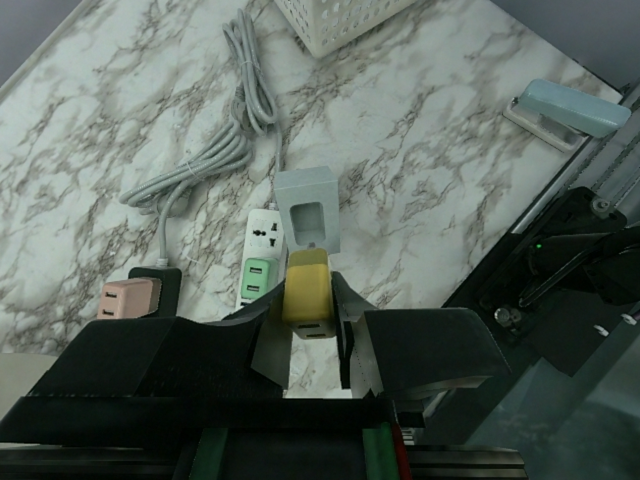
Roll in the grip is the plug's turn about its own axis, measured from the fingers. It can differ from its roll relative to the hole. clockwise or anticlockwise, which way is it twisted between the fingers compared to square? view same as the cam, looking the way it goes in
anticlockwise
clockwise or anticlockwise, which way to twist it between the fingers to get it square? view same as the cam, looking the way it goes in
clockwise
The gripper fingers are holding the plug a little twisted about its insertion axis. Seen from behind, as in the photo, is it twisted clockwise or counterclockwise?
Counterclockwise
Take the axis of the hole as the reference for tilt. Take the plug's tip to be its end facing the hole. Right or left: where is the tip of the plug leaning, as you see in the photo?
right
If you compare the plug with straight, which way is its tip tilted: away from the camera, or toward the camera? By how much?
Toward the camera, 12 degrees
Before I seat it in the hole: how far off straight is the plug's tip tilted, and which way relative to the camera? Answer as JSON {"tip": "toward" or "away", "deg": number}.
{"tip": "toward", "deg": 12}
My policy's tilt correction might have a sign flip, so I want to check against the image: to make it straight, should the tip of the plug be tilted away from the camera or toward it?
The tip should be tilted away from the camera.
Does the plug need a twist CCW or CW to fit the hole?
It needs a 7° twist CW.
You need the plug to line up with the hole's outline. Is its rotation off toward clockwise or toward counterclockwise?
It's off toward counterclockwise.
